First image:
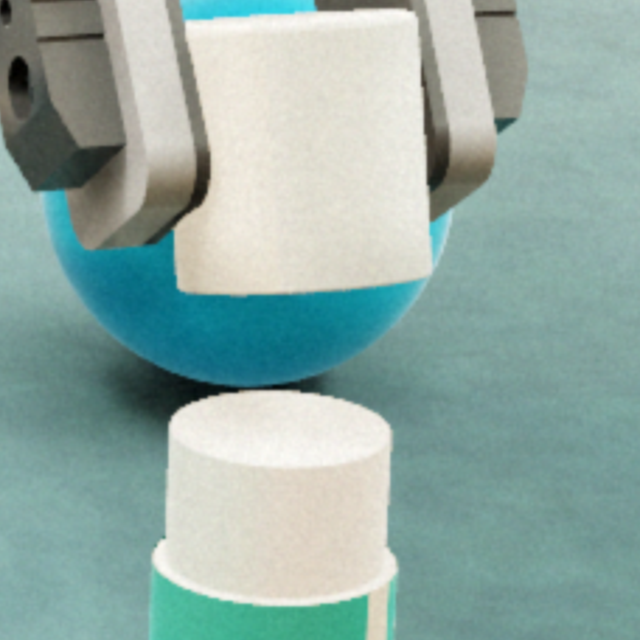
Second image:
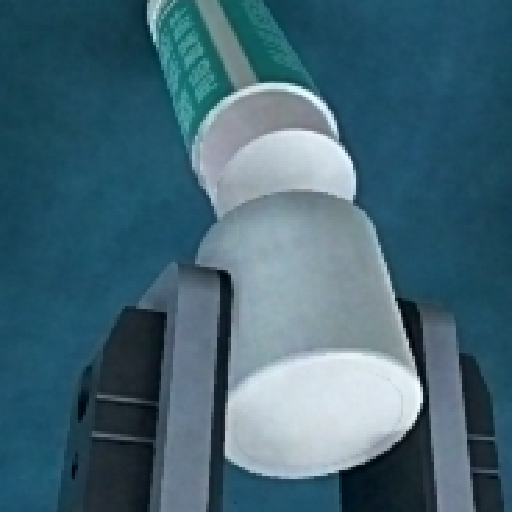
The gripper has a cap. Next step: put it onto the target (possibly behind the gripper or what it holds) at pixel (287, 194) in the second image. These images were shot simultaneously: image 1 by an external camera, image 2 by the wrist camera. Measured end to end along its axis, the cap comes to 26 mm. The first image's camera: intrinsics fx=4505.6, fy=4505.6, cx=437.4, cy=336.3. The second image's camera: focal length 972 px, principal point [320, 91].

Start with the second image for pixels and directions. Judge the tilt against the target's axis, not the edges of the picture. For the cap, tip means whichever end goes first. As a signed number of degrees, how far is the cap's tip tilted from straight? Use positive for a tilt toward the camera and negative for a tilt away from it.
+11.5°
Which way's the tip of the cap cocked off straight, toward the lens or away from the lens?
Toward
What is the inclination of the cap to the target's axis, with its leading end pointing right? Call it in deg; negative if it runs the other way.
8.8
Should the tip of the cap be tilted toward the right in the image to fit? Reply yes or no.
no
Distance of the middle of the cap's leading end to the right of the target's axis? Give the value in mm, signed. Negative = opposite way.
-3
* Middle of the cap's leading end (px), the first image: [304, 281]
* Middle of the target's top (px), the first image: [280, 426]
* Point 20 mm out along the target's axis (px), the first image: [290, 234]
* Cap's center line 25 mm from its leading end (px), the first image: [289, 27]
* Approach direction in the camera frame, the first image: [-0.06, 0.94, 0.32]
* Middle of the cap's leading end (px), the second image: [287, 255]
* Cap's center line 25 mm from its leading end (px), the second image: [318, 414]
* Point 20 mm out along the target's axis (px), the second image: [321, 270]
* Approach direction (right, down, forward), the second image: [-0.26, -0.41, 0.88]
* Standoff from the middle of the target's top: 14 mm
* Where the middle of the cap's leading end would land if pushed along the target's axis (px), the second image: [265, 203]
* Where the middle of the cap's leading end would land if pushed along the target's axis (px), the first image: [297, 417]
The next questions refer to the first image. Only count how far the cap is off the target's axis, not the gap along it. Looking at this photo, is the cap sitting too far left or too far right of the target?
It's sitting too far right.
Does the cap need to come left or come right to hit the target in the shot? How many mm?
Left, 2 mm
